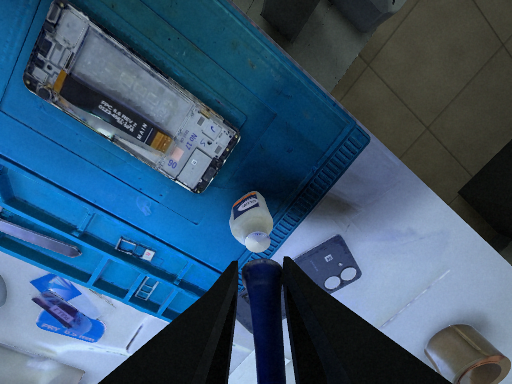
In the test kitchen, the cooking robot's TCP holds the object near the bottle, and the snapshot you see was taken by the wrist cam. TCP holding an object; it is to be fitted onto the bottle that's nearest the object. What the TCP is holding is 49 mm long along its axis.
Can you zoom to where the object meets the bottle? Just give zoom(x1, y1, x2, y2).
zoom(110, 144, 350, 384)
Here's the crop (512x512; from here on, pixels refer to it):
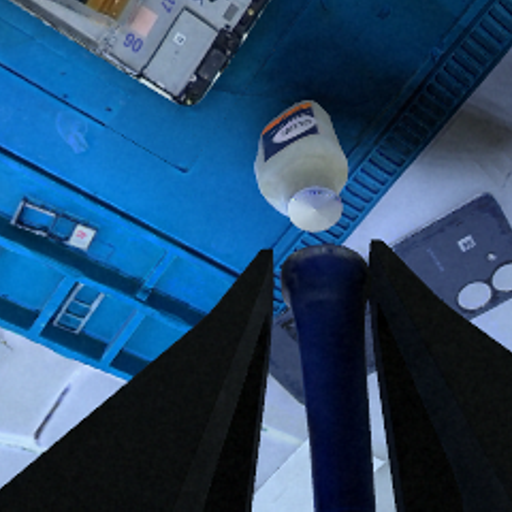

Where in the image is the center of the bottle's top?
[315, 210]

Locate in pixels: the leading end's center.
[324, 272]

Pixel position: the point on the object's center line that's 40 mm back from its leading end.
[342, 464]

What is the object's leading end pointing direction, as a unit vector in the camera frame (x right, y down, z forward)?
[-0.05, -0.48, 0.88]

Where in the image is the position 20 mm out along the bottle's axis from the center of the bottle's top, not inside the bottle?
[321, 249]

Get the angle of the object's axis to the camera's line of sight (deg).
51°

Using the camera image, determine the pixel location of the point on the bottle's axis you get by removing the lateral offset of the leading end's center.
[325, 271]

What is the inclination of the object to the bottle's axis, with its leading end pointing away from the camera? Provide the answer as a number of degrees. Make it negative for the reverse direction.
-10

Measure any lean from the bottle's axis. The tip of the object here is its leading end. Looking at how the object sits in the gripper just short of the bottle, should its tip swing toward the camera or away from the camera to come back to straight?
Its tip should swing 10° away from the camera.

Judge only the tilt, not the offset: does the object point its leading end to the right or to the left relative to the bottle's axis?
right

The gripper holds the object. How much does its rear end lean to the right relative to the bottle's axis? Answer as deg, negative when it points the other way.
-3
